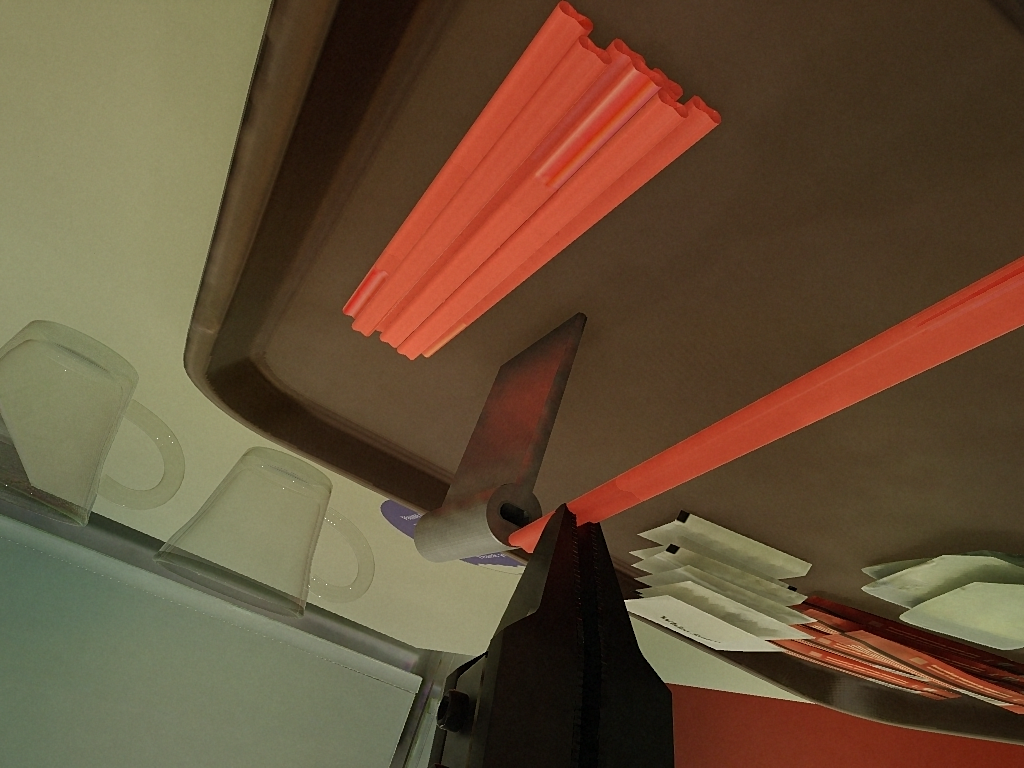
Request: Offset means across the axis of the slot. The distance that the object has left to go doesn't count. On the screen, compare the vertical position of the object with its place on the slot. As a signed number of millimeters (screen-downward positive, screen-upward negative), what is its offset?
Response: +6 mm

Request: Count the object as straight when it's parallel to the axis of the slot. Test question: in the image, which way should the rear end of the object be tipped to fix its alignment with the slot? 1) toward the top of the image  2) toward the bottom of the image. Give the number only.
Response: 2

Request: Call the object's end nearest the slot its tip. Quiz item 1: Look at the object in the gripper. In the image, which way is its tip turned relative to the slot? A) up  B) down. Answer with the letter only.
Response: B

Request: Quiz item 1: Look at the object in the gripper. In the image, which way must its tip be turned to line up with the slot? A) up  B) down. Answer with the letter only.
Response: A

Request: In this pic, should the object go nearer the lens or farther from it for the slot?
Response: Farther

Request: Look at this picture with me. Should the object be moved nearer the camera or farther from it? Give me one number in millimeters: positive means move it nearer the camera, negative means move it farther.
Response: -1 mm

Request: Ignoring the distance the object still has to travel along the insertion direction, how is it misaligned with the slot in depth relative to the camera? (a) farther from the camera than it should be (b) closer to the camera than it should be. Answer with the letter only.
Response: b
